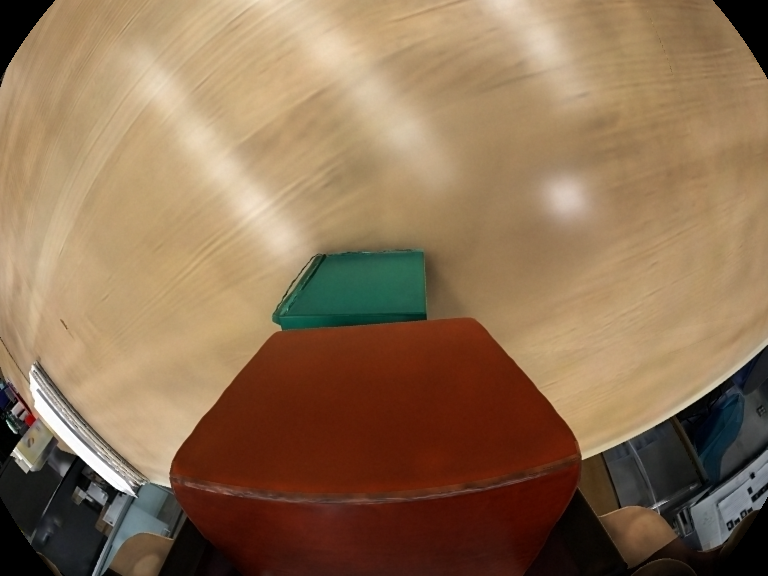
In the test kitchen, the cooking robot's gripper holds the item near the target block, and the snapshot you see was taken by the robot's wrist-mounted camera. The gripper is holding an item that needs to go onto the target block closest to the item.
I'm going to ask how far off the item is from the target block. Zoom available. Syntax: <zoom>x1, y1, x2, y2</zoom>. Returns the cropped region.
<zoom>260, 176, 660, 576</zoom>
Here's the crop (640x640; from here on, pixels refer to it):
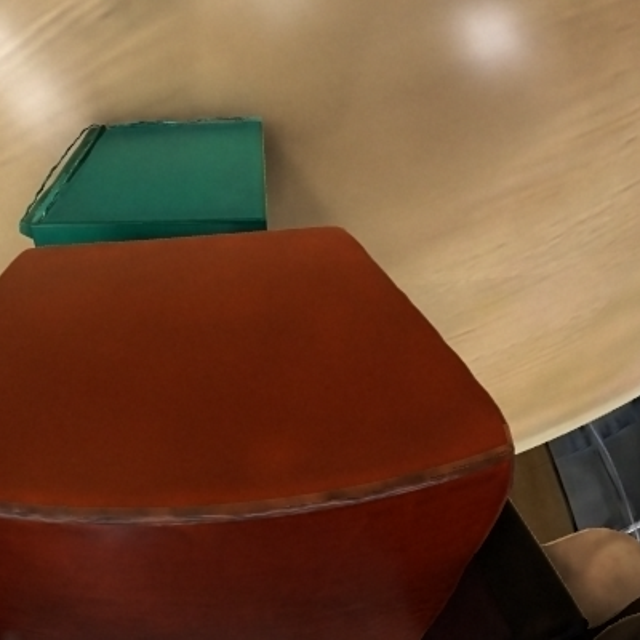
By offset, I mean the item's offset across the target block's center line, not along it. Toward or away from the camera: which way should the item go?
Away from the camera
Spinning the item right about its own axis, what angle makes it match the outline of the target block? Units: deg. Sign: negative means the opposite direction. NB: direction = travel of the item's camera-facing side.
-0.5
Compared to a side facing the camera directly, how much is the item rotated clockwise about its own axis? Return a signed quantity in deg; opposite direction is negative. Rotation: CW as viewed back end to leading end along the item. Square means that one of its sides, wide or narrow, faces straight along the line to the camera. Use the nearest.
-3.3
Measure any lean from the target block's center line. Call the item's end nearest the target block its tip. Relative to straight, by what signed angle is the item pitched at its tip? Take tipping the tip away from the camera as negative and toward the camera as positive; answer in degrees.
-15.6°
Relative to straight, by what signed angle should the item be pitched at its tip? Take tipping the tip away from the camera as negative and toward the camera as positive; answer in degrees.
+15.6°
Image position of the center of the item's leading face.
[192, 369]
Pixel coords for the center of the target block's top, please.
[153, 314]
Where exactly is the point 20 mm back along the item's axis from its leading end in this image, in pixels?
[195, 451]
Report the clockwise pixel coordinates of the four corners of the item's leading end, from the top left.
[21, 244], [342, 221], [326, 450], [78, 467]
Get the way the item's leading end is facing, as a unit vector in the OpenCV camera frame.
[-0.02, -0.24, 0.97]
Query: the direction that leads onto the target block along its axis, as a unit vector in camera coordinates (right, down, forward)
[0.09, -0.47, 0.88]
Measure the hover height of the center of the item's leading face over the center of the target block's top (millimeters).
14.8 mm
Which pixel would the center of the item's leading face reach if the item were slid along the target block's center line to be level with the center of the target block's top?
[200, 311]
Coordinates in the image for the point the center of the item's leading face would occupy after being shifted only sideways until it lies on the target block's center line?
[139, 371]
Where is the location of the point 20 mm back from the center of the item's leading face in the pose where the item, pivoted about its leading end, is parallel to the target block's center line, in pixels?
[178, 470]
